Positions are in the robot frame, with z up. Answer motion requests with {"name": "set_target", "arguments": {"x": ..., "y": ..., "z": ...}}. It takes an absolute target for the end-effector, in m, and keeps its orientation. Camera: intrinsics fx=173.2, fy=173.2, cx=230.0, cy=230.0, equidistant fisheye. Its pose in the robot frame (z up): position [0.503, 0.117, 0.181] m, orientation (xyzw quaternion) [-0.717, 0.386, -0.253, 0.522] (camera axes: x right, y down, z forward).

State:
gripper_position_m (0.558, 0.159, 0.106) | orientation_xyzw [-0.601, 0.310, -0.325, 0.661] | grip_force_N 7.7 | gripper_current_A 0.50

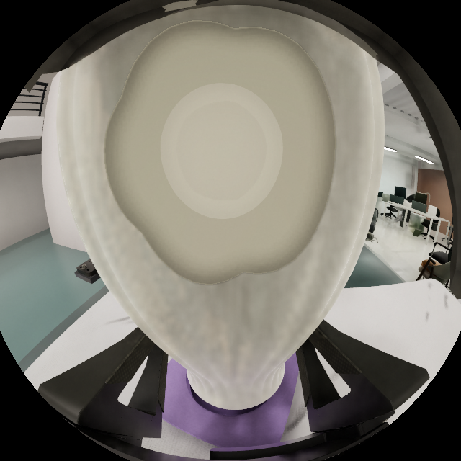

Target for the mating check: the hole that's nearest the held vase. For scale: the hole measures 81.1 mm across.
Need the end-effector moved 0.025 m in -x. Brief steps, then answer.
Now at (0.558, 0.159, 0.106)
Move by (-0.025, 0.000, 0.000)
x: 0.558 - 0.025 = 0.533
y: 0.159 + 0.000 = 0.159
z: 0.106 + 0.000 = 0.106
=> {"name": "set_target", "arguments": {"x": 0.533, "y": 0.159, "z": 0.106}}

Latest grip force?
7.7 N
